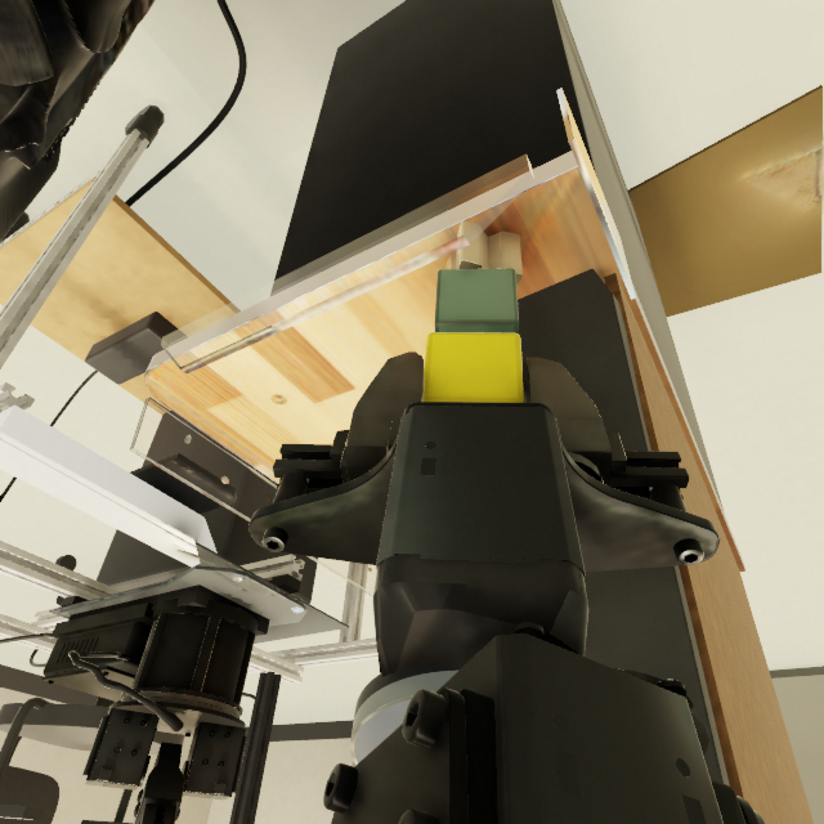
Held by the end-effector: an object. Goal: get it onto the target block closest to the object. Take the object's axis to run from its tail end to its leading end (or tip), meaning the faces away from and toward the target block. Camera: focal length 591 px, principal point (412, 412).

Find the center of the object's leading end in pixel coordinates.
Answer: (471, 393)

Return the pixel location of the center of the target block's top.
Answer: (475, 352)

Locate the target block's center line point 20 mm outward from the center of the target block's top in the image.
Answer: (476, 395)

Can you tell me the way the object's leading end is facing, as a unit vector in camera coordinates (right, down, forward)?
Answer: [0.07, -0.79, 0.62]

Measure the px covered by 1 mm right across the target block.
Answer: 2.8

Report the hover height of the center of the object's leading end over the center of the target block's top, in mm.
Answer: 18.5

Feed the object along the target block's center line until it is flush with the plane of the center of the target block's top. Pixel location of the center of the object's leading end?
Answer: (471, 354)

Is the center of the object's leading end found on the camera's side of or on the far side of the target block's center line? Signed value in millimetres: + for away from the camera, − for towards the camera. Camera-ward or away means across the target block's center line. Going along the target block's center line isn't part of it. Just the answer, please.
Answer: +0.8

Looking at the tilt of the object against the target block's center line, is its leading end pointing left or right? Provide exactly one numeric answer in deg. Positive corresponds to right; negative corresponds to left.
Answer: +1

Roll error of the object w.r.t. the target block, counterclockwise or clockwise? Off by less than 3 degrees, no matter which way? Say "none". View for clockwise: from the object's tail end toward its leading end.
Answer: none
